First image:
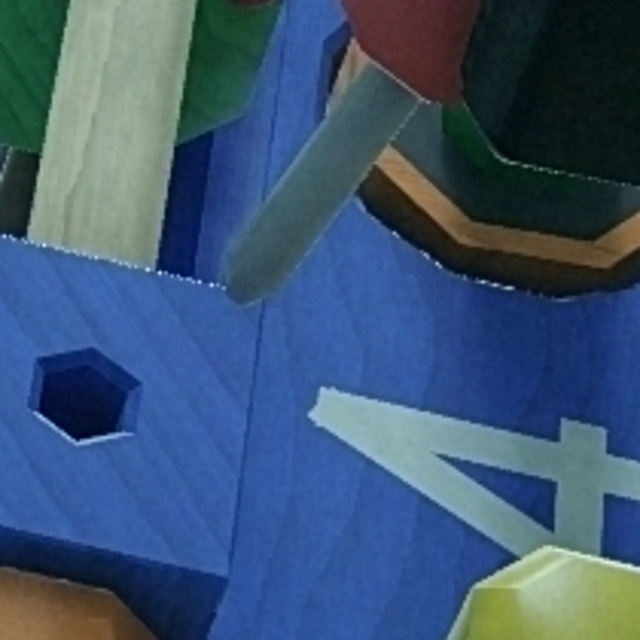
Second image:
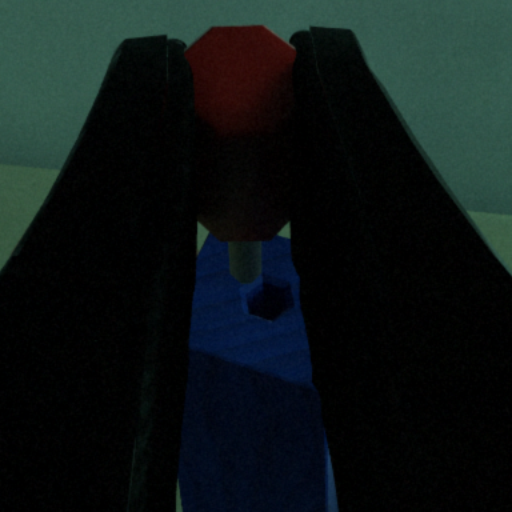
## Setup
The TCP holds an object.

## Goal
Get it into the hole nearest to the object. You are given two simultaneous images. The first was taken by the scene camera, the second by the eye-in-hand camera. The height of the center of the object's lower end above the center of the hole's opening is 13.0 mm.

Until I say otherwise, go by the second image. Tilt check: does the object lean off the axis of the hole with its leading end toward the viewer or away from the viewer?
away

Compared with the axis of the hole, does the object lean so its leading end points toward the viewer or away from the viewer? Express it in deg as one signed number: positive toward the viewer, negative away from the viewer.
-15.7

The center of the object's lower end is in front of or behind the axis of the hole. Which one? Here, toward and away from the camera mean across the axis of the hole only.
in front

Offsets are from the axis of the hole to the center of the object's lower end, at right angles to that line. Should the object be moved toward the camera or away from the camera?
away from the camera
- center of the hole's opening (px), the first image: (84, 395)
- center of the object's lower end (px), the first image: (236, 294)
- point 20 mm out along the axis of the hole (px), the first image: (152, 198)
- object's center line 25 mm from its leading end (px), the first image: (434, 26)
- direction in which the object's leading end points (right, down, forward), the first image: [-0.47, 0.67, 0.58]
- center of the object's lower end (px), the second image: (245, 276)
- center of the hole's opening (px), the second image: (267, 297)
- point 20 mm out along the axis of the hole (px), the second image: (261, 198)
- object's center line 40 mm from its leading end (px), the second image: (240, 117)
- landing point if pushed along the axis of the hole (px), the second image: (250, 339)
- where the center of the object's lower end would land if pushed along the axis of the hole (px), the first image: (190, 418)
